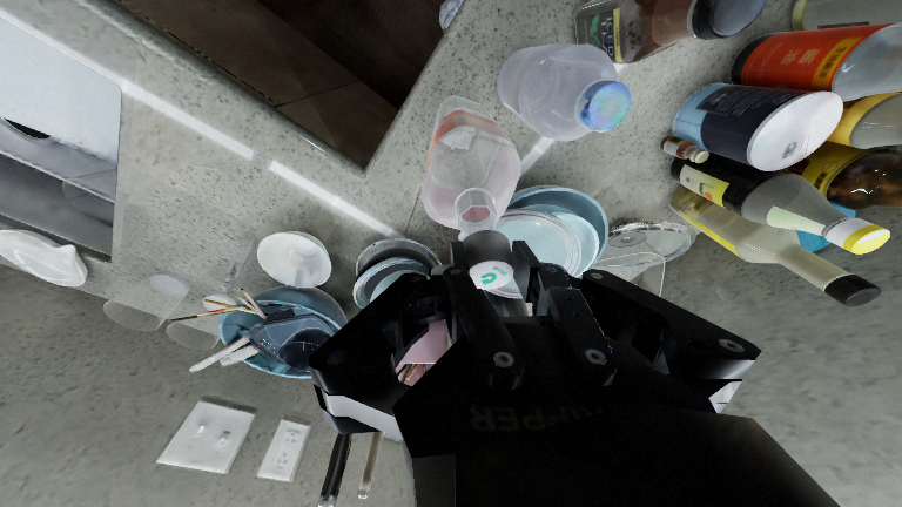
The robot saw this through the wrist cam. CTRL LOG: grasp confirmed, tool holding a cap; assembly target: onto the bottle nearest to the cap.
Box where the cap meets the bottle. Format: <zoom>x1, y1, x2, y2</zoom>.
<zoom>430, 170, 550, 290</zoom>
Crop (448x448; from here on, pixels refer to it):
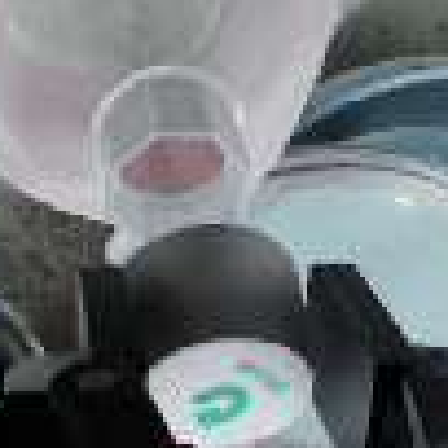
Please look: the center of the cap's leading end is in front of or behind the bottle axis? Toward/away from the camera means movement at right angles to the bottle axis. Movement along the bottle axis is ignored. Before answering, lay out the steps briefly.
Leading end at [203, 290], bottle at [178, 195]
Gap along the axis ≈ 20.1 mm
Pushed straight on, it lands at [190, 230]
Its miss has a component of 37.1 px away from the viewer
Scale that way ≈ 4.56 px/mm
Offset = 37.1 / 4.56 = 8.1 mm
Answer: Behind
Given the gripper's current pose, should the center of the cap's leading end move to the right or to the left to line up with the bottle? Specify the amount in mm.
Left, 0.9 mm
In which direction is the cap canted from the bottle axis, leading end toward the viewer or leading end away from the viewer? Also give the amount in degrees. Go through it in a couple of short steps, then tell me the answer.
Leading end at [203, 290]
20 mm back along its center line: [217, 381]
If it were straight, that would be at [218, 362]
The difference has a component of 21.4 px away from the viewer
At about 4.79 px/mm, that's 21.4 / 4.79 = 4.5 mm
Its tail end leans asin(4.5 / 20) = 13° that way, so its leading end points toward the viewer
Answer: Toward, 13°
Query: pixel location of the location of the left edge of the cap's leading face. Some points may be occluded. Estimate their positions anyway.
[110, 306]
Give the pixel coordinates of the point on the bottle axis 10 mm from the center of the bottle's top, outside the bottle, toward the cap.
[184, 222]
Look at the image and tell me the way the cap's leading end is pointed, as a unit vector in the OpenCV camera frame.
[-0.04, -0.75, 0.66]
